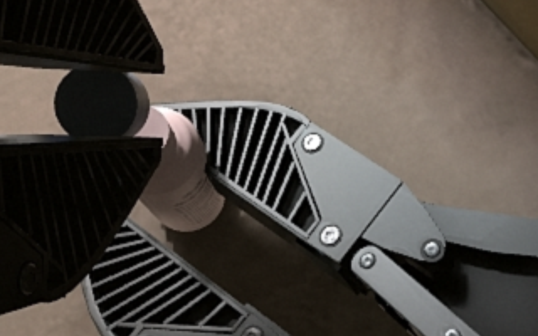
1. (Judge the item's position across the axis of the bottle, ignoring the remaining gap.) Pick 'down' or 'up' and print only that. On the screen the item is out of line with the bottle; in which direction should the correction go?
down
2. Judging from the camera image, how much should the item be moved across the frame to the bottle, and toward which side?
3 mm toward the right
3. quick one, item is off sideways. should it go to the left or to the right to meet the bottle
to the right
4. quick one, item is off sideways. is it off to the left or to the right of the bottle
to the left
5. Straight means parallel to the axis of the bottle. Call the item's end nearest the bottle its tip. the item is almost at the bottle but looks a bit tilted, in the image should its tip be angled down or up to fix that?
its tip should be angled down.
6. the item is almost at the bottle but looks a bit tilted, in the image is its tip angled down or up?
its tip is angled up.
